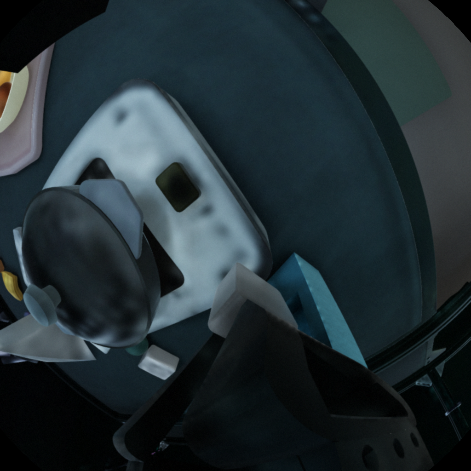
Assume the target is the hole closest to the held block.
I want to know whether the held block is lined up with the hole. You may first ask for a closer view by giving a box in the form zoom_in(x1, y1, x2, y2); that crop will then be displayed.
zoom_in(190, 250, 340, 400)
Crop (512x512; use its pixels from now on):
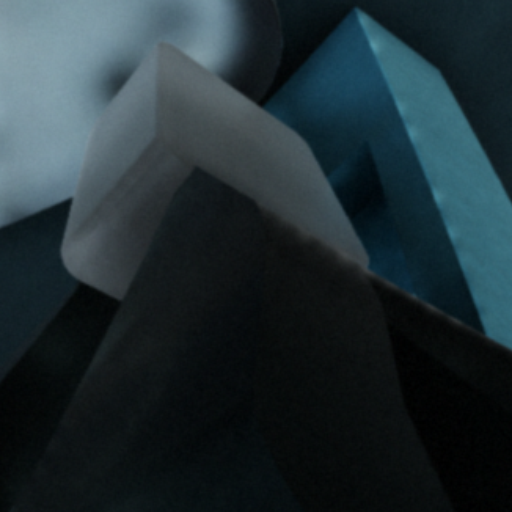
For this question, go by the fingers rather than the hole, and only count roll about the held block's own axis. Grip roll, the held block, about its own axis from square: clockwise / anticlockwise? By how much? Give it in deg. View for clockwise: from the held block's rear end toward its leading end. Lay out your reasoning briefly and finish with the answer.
Across its leading end, its midline runs from (249, 286) to (337, 194)
Square in the fingers, that would run from (248, 280) to (339, 200)
So it's rolled about 9° anticlockwise
Final answer: Anticlockwise, 9 deg
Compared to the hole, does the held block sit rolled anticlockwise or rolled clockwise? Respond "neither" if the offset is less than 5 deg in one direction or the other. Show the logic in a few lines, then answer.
Across its leading end, its midline runs from (249, 286) to (337, 194)
Matched to the hole, that would run from (248, 278) to (340, 201)
So it's rolled about 10° anticlockwise
Final answer: Anticlockwise
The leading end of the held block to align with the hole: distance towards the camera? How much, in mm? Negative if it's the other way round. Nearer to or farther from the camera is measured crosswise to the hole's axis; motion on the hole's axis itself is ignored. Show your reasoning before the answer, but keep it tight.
Leading end at (292, 242), hole at (340, 257)
Gap along the axis ≈ 11.0 mm
Pushed straight in, it lands at (340, 268)
Its miss has a component of 6.0 px nearer to the camera
Scale that way ≈ 3.23 px/mm
Offset = 6.0 / 3.23 = 1.9 mm
Final answer: -1.9
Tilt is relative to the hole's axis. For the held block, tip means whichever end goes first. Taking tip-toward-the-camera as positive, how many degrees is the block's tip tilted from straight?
-2 degrees
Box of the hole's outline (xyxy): [284, 138, 420, 395]
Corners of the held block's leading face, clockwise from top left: (306, 138), (377, 267), (272, 367), (231, 222)
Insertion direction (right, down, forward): [0.81, 0.57, 0.14]
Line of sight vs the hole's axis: 56 deg
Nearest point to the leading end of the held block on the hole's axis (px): (293, 230)
